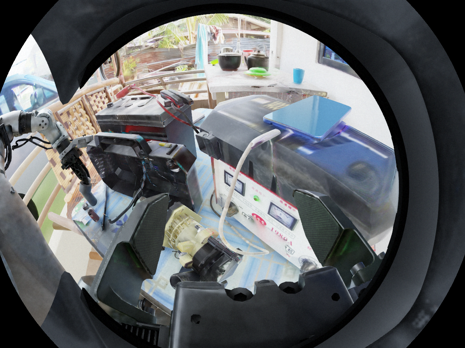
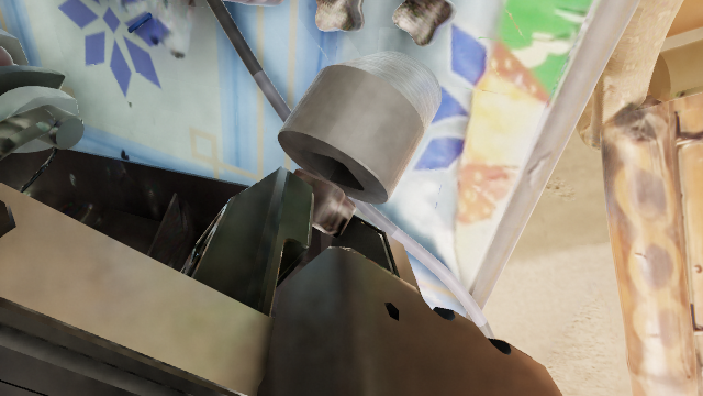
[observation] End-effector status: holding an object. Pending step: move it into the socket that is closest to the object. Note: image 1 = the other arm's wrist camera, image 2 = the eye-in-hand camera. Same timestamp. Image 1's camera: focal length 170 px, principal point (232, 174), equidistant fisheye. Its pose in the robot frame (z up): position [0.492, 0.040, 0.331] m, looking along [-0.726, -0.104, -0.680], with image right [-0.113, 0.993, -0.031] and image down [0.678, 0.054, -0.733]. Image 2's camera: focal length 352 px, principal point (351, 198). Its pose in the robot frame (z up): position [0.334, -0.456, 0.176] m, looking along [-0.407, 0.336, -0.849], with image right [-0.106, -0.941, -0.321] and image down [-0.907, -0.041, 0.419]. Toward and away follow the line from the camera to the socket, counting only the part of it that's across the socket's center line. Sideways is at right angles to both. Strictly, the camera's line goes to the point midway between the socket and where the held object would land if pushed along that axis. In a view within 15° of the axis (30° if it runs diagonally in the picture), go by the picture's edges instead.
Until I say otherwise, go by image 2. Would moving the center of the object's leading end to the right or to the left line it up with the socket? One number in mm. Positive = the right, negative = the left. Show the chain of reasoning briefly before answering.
Leading end at (327, 187), socket at (331, 170)
Gap along the axis ≈ 4.7 mm
Pushed straight in, it lands at (335, 174)
Its miss has a component of 4.9 px to the right
Scale that way ≈ 3.16 px/mm
Offset = 4.9 / 3.16 = 1.6 mm
So: -1.6
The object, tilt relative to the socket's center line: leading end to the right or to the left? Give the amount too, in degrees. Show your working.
Leading end at (327, 187)
10 mm back along its center line: (311, 213)
If it were straight, that would be at (311, 214)
The difference has a component of 0.5 px to the left
At about 3.22 px/mm, that's 0.5 / 3.22 = 0.2 mm
Its rear end leans asin(0.2 / 10) = 1° that way, so its leading end points to the right
So: 1° right
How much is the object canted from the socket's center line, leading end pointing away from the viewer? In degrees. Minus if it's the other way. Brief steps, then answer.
If it were straight, the object would be seen about 76° from end-on
It's seen about 80° from end-on
Its rear end leans 80 - 76 = 4° away from the viewer, so its leading end points toward the viewer
So: -4
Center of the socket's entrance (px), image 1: (85, 183)
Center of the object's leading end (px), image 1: (86, 181)
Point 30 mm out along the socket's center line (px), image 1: (87, 173)
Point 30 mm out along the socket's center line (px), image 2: (281, 254)
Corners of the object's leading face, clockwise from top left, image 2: (292, 164), (338, 184), (361, 209), (318, 189)
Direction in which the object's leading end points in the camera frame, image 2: [0.51, -0.84, 0.19]
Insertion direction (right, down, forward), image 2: [0.48, -0.84, 0.25]
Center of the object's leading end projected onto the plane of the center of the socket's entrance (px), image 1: (86, 183)
